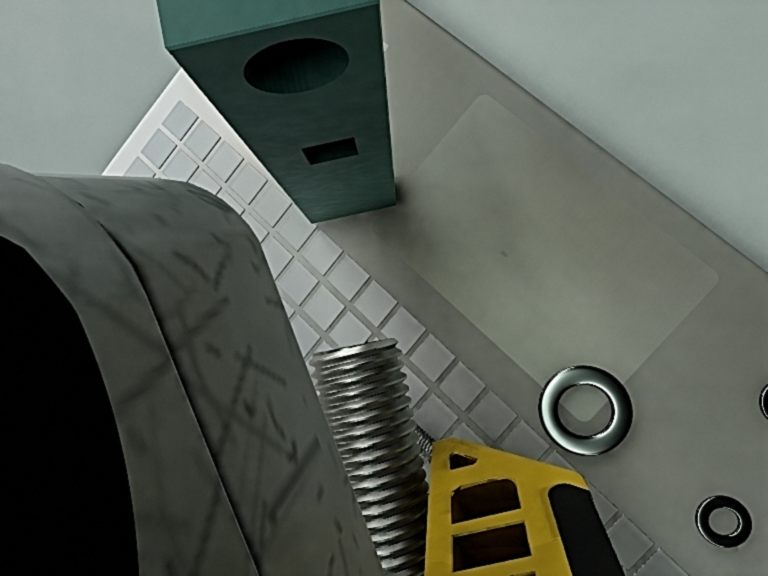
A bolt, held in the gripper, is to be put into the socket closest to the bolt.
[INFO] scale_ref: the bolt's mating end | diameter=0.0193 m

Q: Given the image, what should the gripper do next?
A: Shift the bolt 2.8 mm toward the camera. Then slide it straight in.
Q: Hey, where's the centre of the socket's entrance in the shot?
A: (297, 68)
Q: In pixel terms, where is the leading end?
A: (352, 345)
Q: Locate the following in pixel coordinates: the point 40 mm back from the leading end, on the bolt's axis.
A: (390, 541)
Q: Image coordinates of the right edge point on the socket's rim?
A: (349, 59)
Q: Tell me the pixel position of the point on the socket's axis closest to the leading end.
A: (354, 344)
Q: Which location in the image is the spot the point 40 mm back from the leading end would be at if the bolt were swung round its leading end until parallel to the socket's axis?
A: (393, 542)
